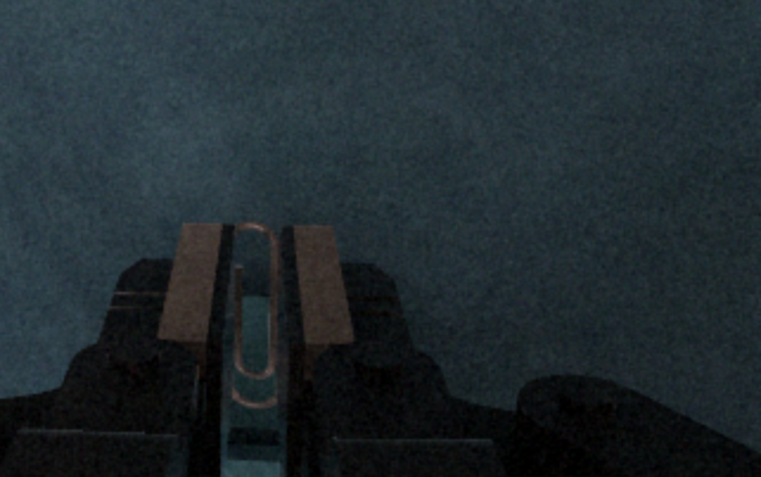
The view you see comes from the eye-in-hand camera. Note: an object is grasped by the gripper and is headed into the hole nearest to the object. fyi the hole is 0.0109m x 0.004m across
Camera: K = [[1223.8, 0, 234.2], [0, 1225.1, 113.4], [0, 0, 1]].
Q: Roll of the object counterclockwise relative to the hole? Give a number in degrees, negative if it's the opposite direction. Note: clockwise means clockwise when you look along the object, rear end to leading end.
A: -2.3
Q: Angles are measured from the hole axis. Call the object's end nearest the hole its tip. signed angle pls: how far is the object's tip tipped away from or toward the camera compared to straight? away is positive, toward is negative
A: +1.7°
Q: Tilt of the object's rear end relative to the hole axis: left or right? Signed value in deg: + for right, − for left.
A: +5.0
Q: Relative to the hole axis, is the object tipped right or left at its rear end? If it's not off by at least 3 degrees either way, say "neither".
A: right
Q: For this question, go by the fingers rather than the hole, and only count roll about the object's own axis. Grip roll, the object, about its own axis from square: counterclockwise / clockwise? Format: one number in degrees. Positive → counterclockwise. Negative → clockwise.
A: -12.3
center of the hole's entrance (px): (255, 436)
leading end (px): (254, 408)
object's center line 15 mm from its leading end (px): (255, 312)
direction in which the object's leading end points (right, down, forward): [0.00, 0.93, 0.36]
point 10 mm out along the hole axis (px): (249, 373)
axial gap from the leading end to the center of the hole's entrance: 4.5 mm
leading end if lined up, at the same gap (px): (252, 408)
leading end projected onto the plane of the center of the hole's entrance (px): (256, 436)
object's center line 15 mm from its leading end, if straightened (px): (245, 311)
